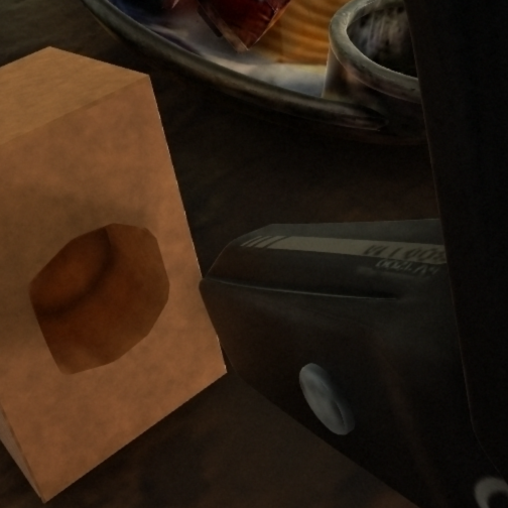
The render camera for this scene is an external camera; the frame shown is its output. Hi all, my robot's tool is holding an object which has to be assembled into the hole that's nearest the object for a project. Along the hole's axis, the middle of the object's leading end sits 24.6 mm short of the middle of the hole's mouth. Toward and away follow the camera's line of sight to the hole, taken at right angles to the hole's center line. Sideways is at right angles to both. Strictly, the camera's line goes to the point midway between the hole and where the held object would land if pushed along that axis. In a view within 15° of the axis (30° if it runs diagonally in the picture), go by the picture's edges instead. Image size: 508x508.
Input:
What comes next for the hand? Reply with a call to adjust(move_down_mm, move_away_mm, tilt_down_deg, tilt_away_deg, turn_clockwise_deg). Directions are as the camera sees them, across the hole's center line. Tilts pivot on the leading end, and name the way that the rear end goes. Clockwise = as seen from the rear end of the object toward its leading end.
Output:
adjust(17.4, -12.5, 6, 21, 0)
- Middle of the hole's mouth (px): [101, 298]
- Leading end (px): [264, 301]
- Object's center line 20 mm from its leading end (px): [325, 319]
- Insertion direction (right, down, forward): [-0.54, -0.26, 0.80]
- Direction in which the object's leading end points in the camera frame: [-0.34, 0.03, 0.94]
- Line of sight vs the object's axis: 30.1 degrees
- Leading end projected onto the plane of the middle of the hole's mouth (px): [187, 254]
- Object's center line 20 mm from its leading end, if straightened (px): [345, 350]
